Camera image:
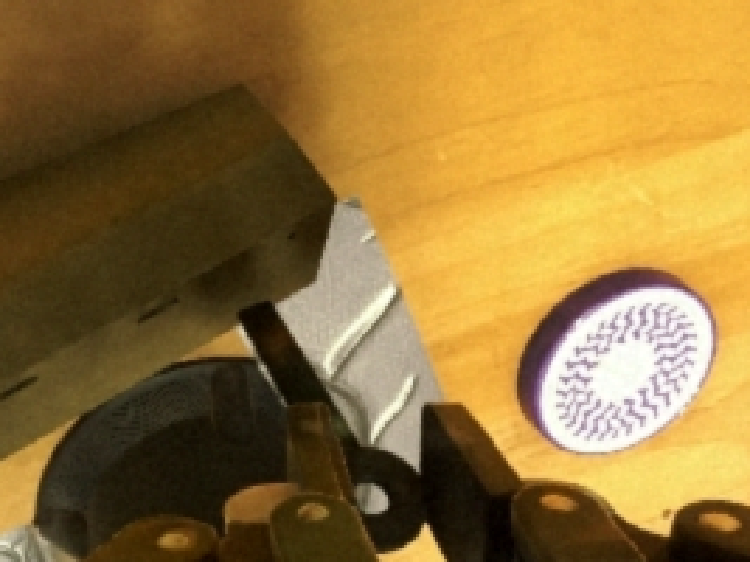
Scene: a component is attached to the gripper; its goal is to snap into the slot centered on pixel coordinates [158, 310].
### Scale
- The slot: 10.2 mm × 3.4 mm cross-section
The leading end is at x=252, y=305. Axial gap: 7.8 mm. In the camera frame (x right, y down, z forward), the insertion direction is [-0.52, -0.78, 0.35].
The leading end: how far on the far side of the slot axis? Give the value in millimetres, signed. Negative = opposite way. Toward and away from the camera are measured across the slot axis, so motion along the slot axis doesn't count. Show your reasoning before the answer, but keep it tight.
Leading end at x=252, y=305, slot at x=158, y=310
Gap along the axis ≈ 7.8 mm
Pushed straight in, it lands at x=232, y=276
Its miss has a component of 13.2 px farther from the camera
Scale that way ≈ 1.68 px/mm
Offset = 13.2 / 1.68 = 7.9 mm
=> +7.9

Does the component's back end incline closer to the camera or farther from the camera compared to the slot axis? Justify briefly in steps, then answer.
If it were straight, the component would be seen about 72° from end-on
It's seen about 60° from end-on
Its back end leans 72 - 60 = 12° closer to the camera, so its leading end points farther from the camera
=> closer

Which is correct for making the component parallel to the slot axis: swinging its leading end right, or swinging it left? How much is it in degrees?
left, 3°
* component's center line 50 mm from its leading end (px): x=378, y=509
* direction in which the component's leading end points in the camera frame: [-0.43, -0.72, 0.54]
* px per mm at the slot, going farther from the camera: 1.8
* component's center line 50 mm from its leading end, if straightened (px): x=393, y=511
